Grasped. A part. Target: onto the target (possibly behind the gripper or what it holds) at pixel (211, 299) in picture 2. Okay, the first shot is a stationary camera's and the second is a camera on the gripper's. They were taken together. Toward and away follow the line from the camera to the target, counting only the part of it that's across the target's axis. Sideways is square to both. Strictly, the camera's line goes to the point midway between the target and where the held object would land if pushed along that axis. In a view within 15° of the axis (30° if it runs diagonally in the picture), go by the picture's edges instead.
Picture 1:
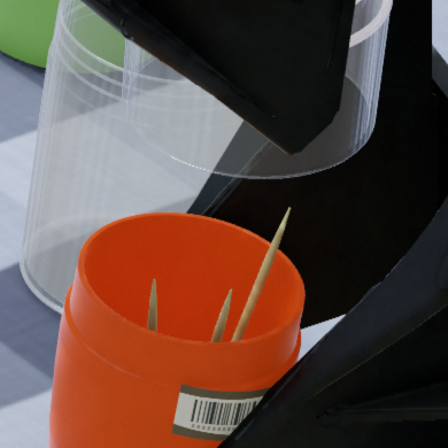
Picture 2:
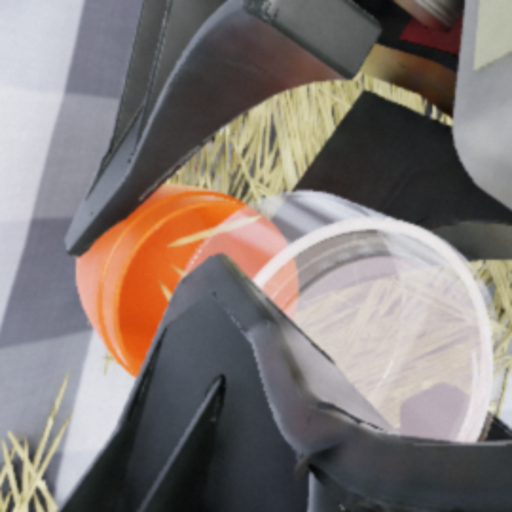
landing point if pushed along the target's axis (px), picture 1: (215, 273)
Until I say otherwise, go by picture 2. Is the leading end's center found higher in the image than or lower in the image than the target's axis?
higher
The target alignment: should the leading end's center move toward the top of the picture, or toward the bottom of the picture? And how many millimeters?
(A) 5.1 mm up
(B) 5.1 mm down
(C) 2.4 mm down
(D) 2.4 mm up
B
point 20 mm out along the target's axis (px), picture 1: (208, 190)
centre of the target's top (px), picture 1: (191, 276)
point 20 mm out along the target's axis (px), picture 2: (244, 321)
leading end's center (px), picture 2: (293, 319)
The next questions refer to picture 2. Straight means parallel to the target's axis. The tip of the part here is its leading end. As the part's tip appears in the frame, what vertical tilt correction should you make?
Tip tilted down
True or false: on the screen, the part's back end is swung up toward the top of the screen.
False
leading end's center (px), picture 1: (248, 108)
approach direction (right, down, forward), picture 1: [-0.13, 0.83, 0.54]
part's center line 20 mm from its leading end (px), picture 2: (340, 358)
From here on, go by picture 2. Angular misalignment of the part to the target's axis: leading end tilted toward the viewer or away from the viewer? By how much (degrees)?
0°
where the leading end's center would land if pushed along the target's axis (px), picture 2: (221, 278)
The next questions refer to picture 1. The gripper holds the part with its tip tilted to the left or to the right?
The tip is tilted to the right.
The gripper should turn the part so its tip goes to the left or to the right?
So the tip goes to the left.
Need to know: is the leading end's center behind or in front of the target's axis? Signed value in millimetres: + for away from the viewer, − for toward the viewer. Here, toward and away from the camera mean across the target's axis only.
2.8
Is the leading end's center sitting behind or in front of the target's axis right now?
behind
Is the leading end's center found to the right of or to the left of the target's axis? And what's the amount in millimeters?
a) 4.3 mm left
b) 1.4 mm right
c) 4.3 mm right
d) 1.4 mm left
c
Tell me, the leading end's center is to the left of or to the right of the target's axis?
right
